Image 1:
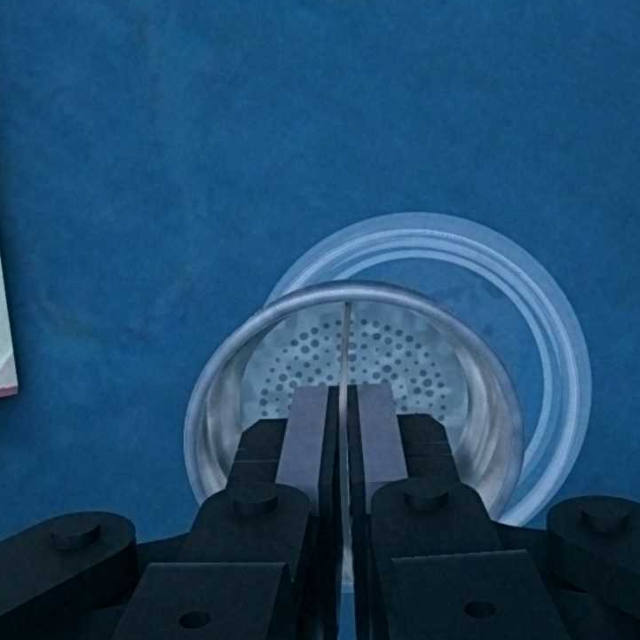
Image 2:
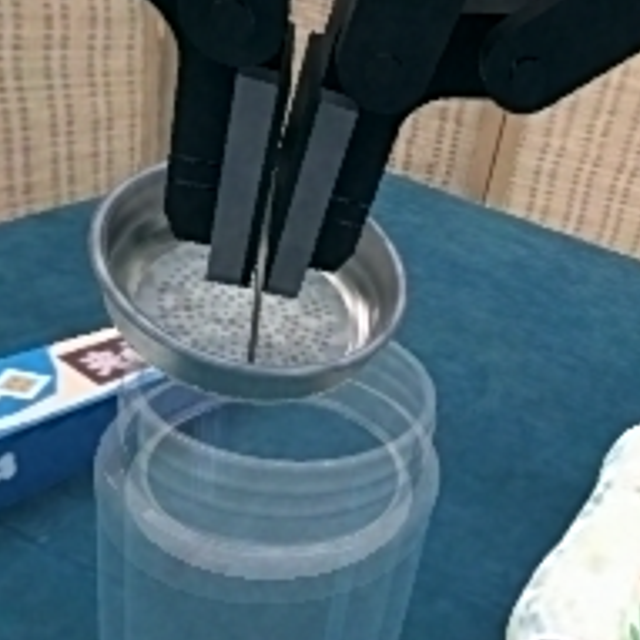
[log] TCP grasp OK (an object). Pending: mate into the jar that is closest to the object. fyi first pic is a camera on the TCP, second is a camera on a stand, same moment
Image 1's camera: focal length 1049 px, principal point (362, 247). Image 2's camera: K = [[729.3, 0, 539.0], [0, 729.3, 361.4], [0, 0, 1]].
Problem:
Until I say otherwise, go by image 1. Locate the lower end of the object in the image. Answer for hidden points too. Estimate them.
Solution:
(353, 404)
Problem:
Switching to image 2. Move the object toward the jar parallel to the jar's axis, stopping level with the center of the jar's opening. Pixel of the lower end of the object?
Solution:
(244, 369)
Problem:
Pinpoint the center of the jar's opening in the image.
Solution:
(291, 373)
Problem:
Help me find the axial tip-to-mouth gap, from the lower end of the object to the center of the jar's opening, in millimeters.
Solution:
12.6 mm
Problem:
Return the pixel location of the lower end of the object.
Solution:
(249, 312)
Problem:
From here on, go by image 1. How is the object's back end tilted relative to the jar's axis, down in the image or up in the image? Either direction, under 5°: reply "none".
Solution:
Down
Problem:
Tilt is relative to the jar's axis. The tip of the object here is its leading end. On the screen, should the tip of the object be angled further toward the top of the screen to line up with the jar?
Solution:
No
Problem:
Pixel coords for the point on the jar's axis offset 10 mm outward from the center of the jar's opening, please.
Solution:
(407, 403)
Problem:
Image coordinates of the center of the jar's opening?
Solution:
(410, 396)
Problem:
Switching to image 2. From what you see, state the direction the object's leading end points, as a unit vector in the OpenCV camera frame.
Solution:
[-0.44, 0.61, 0.66]
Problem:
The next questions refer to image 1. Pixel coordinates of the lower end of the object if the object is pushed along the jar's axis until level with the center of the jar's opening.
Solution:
(361, 395)
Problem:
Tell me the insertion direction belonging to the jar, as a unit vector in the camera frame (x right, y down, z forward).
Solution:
[0.10, 0.03, 0.99]
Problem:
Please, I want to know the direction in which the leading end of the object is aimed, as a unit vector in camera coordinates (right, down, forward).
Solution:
[-0.02, -0.31, 0.95]
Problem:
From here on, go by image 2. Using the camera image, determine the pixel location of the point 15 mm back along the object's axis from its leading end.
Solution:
(264, 255)
